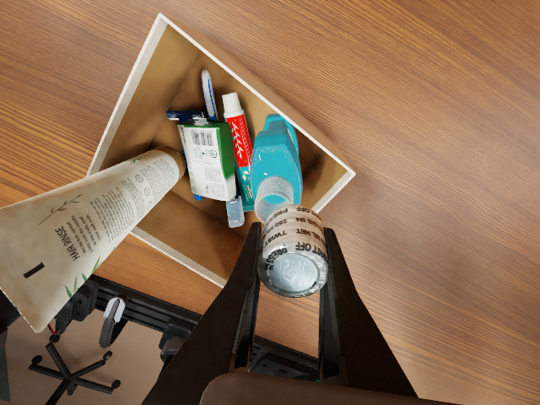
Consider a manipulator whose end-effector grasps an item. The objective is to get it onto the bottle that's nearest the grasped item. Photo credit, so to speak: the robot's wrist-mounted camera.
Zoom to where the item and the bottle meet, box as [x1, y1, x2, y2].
[230, 150, 370, 290]
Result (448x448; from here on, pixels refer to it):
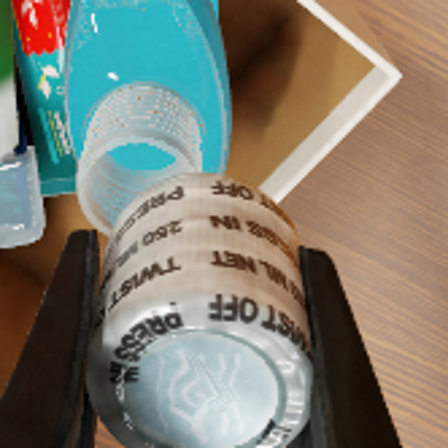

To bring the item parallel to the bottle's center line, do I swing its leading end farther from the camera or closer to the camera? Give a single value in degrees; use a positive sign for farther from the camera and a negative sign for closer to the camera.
0

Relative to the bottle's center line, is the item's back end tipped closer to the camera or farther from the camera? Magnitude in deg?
0°

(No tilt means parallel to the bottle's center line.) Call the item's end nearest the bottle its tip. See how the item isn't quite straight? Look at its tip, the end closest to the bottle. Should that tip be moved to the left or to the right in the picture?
Left

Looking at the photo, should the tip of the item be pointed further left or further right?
It should be pointed further left.

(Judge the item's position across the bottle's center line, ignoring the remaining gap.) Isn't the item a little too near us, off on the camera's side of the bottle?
No

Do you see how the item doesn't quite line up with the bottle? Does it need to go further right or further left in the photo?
It needs to go further left.

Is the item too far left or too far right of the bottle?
right

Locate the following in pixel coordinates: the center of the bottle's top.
(137, 192)

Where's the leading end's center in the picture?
(203, 247)

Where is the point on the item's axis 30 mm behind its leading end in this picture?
(200, 363)

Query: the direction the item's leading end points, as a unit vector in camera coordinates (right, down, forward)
[0.10, -0.45, 0.89]

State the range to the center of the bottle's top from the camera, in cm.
15.5 cm

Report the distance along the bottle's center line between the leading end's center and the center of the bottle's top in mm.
17 mm

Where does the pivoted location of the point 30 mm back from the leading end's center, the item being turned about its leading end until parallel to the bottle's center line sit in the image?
(206, 362)
